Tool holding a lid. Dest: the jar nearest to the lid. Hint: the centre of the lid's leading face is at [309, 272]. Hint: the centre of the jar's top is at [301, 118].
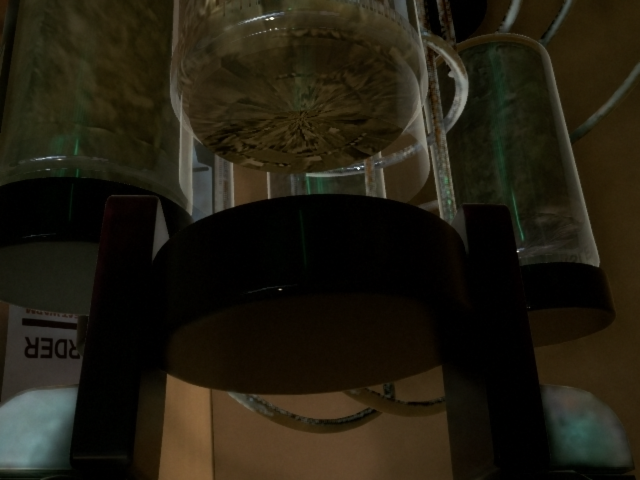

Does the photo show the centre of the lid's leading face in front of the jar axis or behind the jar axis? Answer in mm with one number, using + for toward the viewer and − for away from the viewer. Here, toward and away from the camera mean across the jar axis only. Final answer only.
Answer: 2
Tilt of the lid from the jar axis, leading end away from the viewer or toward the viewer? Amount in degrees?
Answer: 4° away
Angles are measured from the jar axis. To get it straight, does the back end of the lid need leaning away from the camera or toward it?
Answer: Away from the camera
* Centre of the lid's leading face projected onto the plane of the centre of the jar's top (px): [299, 111]
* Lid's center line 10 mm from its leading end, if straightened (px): [313, 339]
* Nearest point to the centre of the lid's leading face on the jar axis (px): [311, 277]
